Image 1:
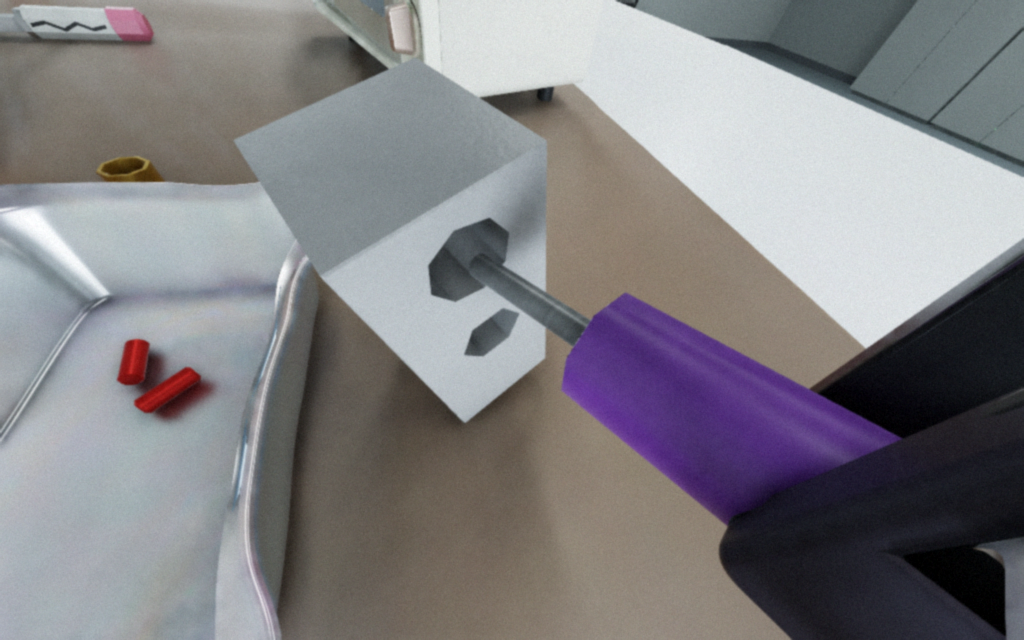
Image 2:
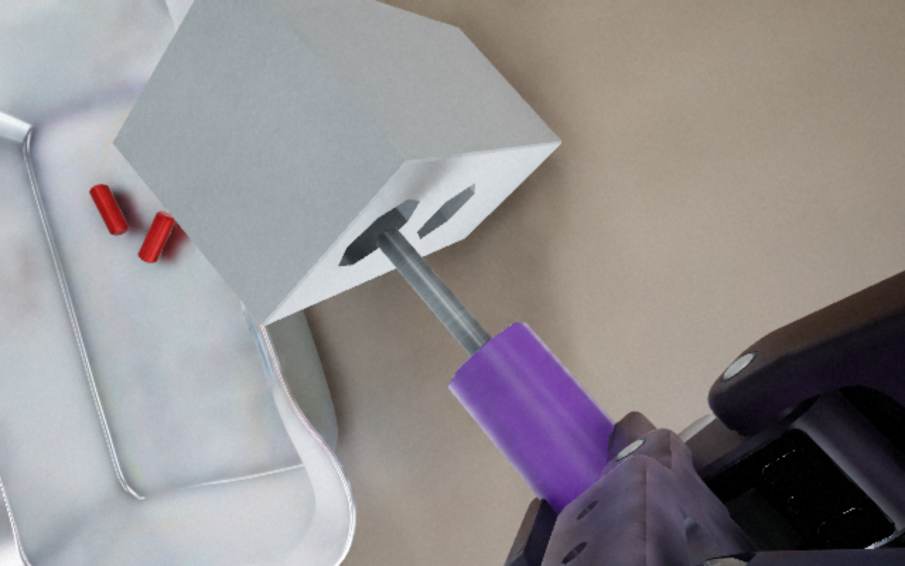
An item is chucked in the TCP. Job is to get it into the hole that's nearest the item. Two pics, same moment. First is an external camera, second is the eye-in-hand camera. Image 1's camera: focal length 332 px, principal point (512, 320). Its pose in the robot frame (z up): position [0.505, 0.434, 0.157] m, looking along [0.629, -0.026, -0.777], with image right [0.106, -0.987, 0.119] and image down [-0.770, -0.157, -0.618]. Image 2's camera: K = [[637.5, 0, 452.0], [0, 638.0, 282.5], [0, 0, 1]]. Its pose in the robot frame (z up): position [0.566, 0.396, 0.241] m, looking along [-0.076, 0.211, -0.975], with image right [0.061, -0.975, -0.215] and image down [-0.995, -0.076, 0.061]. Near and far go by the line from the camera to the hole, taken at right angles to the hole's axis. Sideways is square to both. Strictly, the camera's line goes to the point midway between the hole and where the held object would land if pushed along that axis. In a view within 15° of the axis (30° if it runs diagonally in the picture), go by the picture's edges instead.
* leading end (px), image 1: (476, 263)
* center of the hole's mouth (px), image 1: (471, 263)
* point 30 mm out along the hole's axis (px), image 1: (555, 349)
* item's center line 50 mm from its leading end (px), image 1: (671, 392)
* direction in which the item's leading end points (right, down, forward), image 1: [-0.67, -0.50, 0.55]
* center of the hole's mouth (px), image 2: (379, 233)
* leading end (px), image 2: (385, 234)
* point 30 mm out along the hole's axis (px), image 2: (465, 333)
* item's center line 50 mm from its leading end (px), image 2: (531, 405)
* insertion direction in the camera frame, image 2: [-0.65, -0.75, 0.10]
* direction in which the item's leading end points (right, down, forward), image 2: [-0.63, -0.72, 0.29]
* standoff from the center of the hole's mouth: 1.1 mm
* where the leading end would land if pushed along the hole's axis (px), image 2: (381, 230)
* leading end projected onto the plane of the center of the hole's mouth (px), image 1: (474, 261)
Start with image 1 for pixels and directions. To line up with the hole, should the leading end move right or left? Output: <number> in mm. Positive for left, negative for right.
0.9
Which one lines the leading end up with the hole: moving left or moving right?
left
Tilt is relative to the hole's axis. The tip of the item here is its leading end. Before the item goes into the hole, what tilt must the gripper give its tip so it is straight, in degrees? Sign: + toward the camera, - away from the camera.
+8°
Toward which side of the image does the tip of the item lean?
Left
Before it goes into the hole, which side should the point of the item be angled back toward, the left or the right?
It should be angled back toward the right.
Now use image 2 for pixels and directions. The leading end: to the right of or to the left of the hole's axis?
right
